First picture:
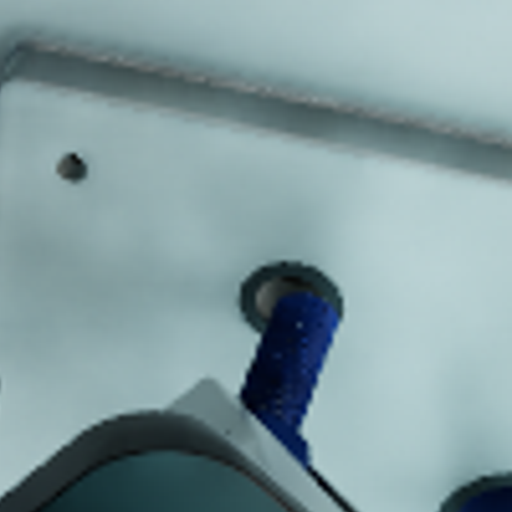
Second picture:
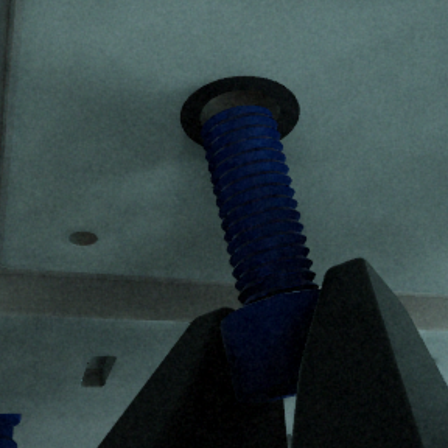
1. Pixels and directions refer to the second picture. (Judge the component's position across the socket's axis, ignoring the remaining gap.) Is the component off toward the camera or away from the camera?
toward the camera

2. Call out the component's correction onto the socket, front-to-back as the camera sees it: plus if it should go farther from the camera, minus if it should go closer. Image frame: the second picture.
+2.3 mm

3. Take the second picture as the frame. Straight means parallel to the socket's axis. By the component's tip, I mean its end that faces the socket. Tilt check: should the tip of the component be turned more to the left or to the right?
right

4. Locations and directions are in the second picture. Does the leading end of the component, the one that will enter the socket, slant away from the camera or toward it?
toward

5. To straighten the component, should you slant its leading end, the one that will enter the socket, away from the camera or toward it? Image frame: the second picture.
away

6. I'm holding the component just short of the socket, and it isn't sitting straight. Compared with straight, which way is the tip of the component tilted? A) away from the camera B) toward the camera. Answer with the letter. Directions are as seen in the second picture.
B
